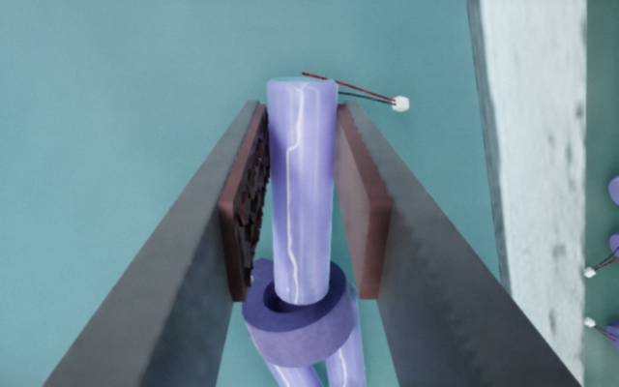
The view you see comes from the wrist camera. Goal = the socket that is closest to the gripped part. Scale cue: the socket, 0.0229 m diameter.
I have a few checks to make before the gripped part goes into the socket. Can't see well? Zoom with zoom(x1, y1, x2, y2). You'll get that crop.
zoom(130, 97, 420, 387)
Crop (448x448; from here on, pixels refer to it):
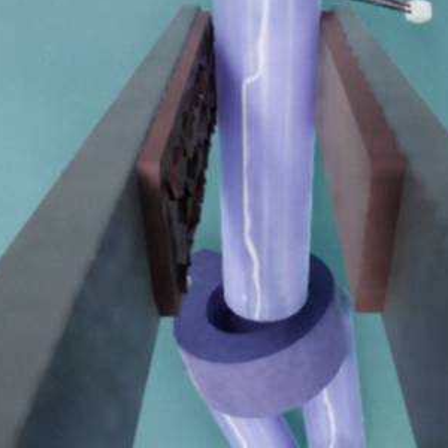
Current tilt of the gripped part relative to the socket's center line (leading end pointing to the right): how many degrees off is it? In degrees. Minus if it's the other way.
-14.5
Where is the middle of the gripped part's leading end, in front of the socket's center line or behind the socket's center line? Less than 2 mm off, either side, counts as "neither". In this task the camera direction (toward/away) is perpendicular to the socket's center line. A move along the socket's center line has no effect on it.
In front
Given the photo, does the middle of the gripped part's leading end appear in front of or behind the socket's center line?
In front
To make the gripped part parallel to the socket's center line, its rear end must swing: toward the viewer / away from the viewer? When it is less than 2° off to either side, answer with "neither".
Away
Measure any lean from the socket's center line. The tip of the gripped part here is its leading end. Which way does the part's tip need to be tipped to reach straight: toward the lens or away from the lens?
Toward the lens, by 3.8°.
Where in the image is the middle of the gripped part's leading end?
[265, 295]
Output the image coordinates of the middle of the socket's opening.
[252, 296]
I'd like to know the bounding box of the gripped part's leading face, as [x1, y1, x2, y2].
[224, 270, 306, 325]
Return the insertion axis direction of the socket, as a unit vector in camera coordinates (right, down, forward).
[0.24, 0.89, 0.39]
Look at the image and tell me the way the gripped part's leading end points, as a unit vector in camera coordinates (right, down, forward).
[-0.02, 0.92, 0.40]
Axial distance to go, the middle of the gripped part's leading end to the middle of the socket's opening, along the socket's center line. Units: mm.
4.9 mm
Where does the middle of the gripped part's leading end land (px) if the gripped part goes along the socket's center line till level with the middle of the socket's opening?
[271, 312]
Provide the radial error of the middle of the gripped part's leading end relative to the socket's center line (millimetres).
8.0 mm
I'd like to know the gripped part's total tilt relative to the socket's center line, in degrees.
14.9°
